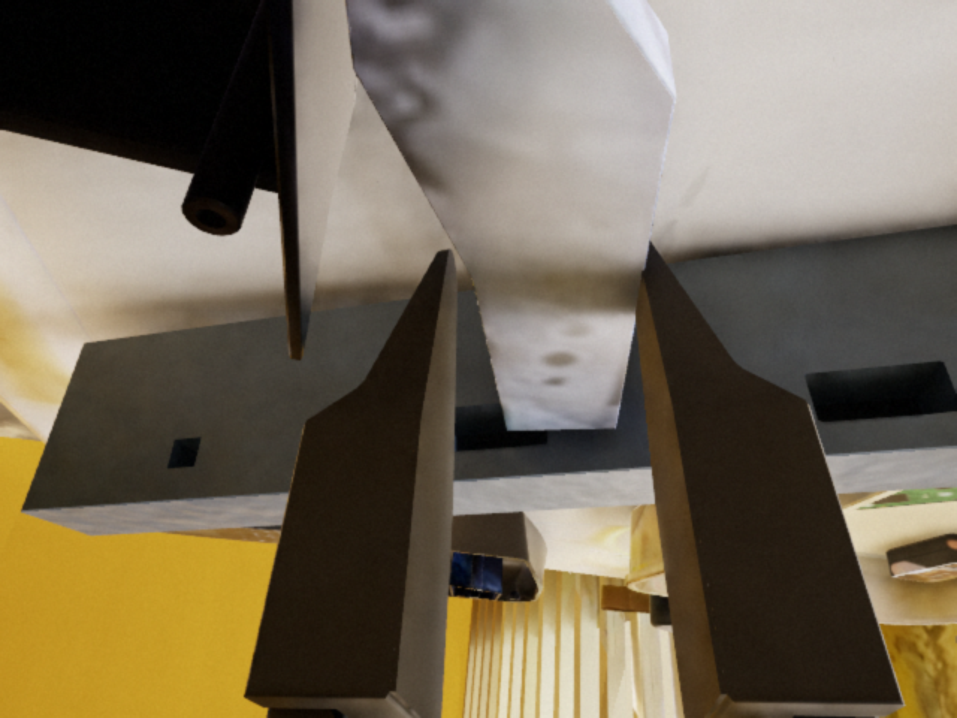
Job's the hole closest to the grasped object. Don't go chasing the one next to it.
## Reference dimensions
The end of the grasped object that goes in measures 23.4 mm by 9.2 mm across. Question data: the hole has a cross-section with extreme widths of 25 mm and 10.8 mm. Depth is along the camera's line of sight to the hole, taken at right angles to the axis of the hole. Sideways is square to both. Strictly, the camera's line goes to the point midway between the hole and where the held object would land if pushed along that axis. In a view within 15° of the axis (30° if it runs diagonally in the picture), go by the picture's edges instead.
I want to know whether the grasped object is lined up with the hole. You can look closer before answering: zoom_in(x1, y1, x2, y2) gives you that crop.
zoom_in(400, 50, 840, 490)
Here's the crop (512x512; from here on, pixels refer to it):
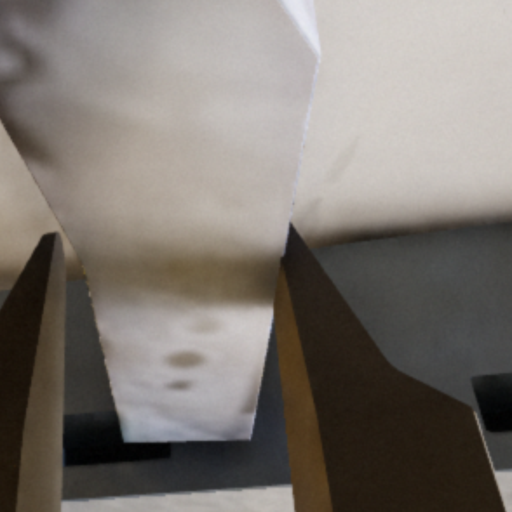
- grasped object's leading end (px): (185, 419)
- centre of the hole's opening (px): (104, 437)
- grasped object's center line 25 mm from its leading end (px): (178, 360)
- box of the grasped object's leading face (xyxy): [122, 395, 250, 443]
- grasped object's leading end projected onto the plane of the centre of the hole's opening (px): (186, 424)
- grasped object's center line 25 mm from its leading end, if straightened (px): (162, 352)
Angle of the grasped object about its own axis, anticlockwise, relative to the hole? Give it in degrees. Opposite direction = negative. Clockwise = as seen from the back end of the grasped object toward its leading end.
-2
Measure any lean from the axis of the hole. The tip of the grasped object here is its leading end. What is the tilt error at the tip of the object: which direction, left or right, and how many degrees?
Left, 4°
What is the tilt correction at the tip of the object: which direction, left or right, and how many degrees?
Right, 4°
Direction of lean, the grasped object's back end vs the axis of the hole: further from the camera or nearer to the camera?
nearer
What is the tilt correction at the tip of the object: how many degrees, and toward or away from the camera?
5° toward the camera
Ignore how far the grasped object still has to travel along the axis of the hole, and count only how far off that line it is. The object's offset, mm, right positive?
15.0 mm
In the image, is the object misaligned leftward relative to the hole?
No
